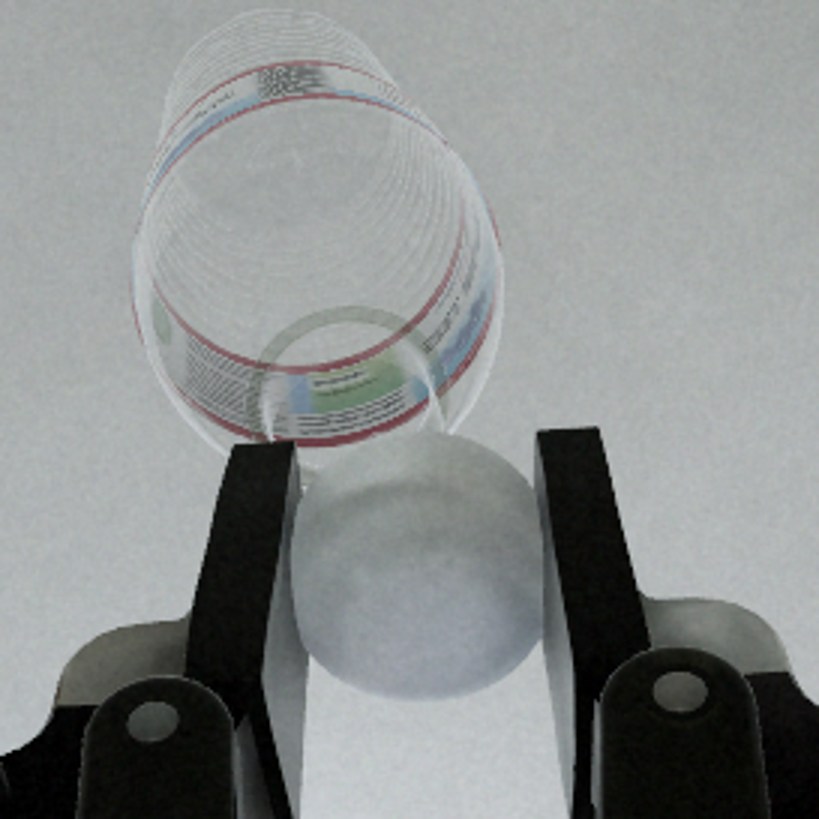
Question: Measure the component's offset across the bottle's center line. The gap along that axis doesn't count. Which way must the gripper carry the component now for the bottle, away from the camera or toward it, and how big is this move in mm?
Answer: Toward the camera, 0.9 mm.
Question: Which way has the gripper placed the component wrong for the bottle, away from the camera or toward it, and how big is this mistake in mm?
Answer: Away from the camera, 0.9 mm.
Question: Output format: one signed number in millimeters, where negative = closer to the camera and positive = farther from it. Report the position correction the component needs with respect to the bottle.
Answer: -0.9
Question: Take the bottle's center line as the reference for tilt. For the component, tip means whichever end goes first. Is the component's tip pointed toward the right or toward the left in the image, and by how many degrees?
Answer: Toward the right, 9°
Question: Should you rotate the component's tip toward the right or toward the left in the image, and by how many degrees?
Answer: Toward the left, 9°
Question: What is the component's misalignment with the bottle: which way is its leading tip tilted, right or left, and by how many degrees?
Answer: Right, 9 degrees
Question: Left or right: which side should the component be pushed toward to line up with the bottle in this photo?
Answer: left
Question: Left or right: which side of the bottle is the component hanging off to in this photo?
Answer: right
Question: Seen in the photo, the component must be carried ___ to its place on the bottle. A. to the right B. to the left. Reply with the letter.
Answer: B
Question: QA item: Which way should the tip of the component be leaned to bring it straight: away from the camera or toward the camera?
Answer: The tip should be leaned 7° toward the camera.
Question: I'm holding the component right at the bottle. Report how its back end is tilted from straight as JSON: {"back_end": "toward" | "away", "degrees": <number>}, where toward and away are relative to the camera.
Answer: {"back_end": "toward", "degrees": 7}
